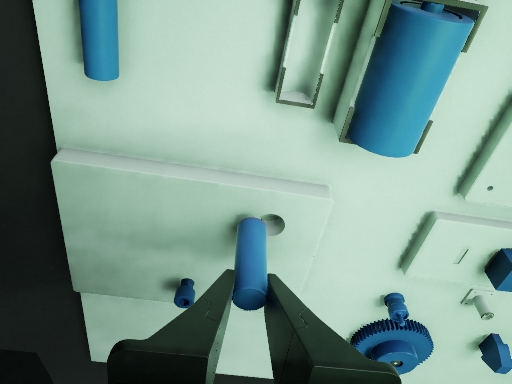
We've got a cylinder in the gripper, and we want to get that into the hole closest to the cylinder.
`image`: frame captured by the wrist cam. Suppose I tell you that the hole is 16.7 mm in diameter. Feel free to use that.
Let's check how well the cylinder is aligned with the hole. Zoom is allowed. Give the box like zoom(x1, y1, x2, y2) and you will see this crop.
zoom(180, 160, 330, 310)
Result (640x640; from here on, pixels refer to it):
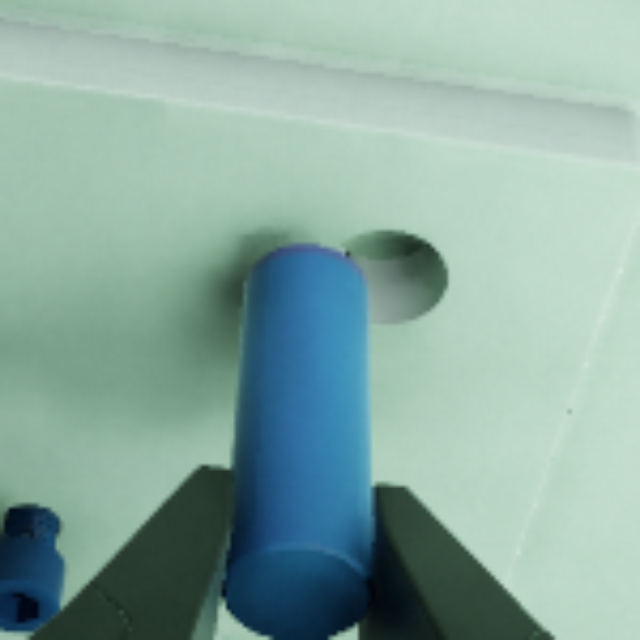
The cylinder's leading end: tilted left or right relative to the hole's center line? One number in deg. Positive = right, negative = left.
0
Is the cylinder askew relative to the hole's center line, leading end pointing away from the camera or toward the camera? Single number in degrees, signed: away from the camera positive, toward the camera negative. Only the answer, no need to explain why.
1
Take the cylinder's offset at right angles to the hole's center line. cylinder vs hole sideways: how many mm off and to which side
10.3 mm, left
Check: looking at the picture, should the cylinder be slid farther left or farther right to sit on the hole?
Farther right
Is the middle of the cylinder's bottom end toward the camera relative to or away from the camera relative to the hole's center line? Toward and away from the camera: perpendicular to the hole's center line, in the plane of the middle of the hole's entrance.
toward
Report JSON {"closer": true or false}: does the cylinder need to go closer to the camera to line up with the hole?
{"closer": false}
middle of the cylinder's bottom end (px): x=306, y=289
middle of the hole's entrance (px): x=384, y=279
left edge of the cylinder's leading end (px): x=244, y=289
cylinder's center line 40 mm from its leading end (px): x=299, y=529
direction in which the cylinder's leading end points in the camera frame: [0.01, -0.58, 0.82]
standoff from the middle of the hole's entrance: 7.4 mm
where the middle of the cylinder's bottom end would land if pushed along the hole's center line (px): x=307, y=252
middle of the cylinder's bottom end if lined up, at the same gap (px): x=385, y=317
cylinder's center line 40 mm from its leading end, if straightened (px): x=298, y=534
